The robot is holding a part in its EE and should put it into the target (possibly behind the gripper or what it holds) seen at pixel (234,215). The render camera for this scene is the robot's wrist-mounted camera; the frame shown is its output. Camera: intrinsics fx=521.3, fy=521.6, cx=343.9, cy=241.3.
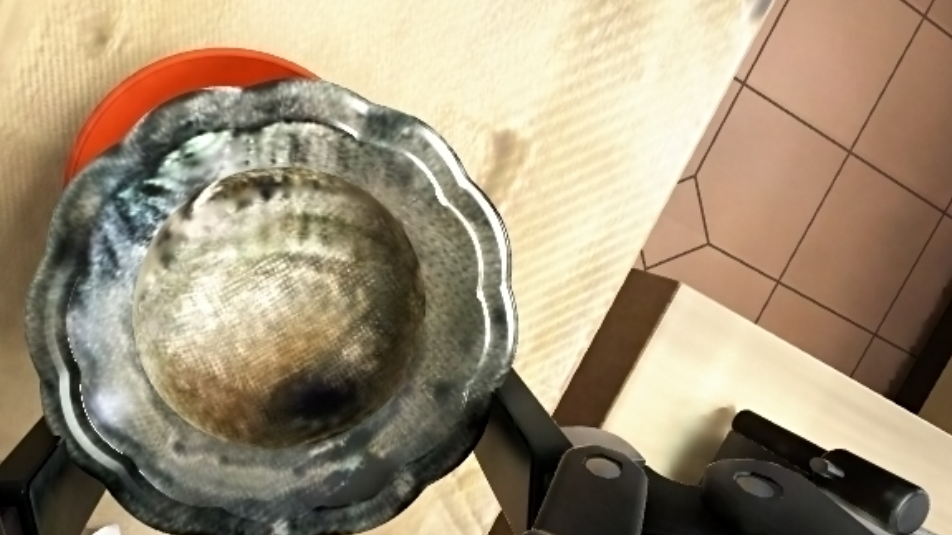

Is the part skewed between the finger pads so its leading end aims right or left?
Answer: left

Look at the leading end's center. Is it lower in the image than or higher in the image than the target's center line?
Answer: lower

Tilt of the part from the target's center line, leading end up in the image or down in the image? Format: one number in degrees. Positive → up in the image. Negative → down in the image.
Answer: -1

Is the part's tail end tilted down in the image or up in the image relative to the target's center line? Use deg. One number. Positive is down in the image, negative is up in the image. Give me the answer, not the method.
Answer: -1

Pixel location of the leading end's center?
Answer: (282, 292)

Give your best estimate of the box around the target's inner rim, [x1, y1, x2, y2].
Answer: [70, 56, 384, 361]

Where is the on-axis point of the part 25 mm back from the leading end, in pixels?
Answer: (285, 322)

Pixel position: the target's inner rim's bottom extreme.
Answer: (239, 362)

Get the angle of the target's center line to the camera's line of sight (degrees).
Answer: 7°

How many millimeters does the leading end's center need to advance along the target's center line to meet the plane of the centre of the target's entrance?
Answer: Can't tell exactly when looking along the axis: about 0 to 9 mm. A side view would help.

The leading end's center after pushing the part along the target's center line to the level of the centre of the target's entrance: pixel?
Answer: (282, 291)

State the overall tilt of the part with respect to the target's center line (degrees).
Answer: 1°
